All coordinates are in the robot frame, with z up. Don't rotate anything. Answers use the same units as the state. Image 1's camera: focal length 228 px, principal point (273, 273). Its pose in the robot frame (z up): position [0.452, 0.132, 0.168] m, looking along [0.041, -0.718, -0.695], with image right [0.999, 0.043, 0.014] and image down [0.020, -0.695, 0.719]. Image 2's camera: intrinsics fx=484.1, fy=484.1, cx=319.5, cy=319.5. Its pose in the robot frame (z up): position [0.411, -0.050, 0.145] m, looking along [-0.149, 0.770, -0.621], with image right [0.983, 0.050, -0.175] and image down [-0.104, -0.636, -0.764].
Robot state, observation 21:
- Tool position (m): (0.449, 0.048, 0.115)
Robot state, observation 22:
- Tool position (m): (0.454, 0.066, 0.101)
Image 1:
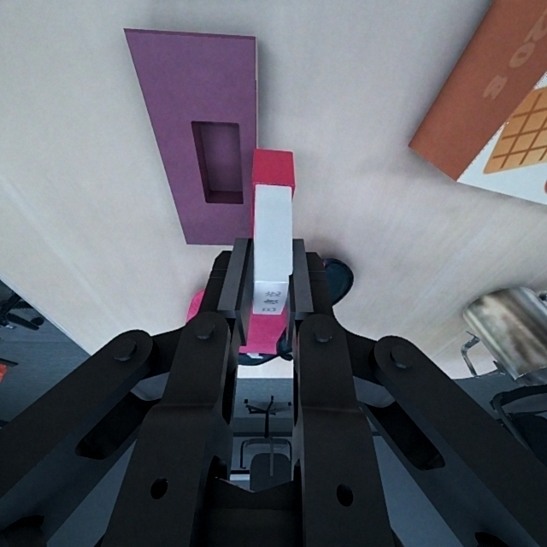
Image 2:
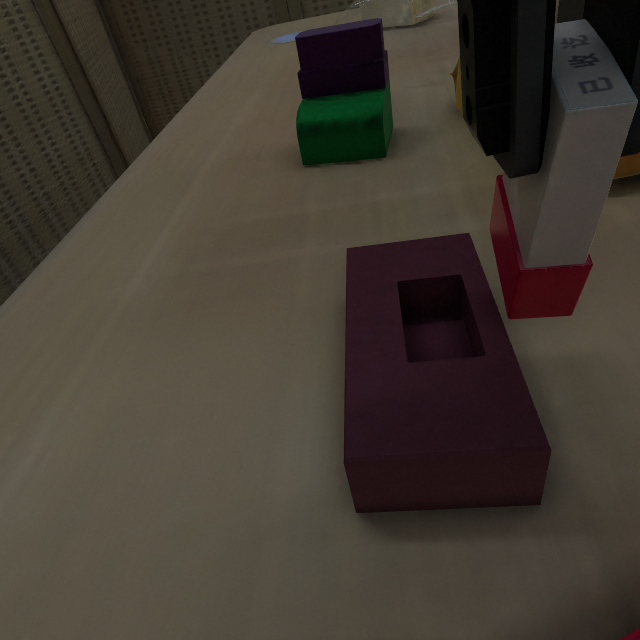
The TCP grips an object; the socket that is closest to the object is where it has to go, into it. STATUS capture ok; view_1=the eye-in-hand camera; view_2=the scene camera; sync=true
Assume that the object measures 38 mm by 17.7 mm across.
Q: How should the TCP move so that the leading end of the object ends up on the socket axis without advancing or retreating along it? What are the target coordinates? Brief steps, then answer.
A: Now at (0.454, 0.066, 0.101)
Move by (-0.028, 0.001, 0.000)
x: 0.454 - 0.028 = 0.426
y: 0.066 + 0.001 = 0.067
z: 0.101 + 0.000 = 0.101
Answer: (0.426, 0.067, 0.101)
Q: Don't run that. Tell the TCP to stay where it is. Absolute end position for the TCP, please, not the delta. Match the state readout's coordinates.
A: (0.454, 0.066, 0.101)
